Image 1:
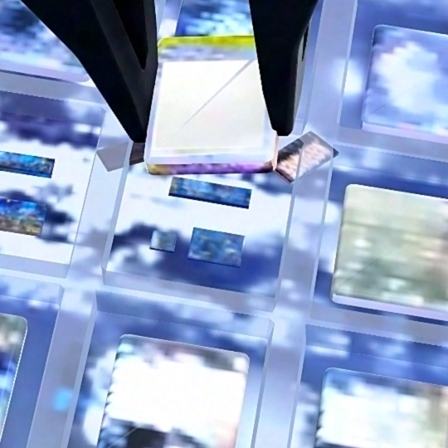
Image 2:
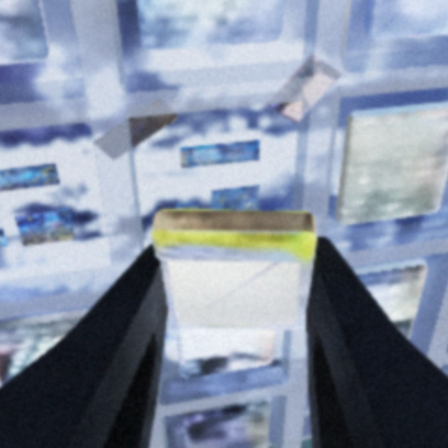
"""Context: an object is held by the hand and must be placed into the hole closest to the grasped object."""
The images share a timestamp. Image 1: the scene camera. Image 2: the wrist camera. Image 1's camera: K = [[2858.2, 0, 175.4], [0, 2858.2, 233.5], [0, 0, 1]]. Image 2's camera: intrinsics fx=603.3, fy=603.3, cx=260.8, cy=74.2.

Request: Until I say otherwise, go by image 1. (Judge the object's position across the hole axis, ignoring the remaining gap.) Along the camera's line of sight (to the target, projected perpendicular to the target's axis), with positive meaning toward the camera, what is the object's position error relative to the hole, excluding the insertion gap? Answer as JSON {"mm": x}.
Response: {"mm": -5.0}

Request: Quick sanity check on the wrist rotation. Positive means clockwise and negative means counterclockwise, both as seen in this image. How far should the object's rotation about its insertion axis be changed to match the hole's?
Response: 3°

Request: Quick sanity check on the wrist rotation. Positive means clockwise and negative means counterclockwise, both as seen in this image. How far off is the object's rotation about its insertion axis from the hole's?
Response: -3°

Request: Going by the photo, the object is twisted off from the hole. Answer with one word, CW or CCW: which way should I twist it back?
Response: CW

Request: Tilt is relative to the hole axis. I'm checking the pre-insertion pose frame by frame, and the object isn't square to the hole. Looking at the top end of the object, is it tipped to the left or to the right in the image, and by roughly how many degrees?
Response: To the left, about 13°

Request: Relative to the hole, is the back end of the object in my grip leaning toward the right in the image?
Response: No

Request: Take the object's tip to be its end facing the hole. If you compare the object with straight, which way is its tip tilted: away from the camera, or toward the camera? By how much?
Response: Away from the camera, 9 degrees

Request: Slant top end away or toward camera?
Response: away

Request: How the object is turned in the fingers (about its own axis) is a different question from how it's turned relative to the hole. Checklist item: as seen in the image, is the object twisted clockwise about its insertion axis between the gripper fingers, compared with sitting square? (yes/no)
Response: No
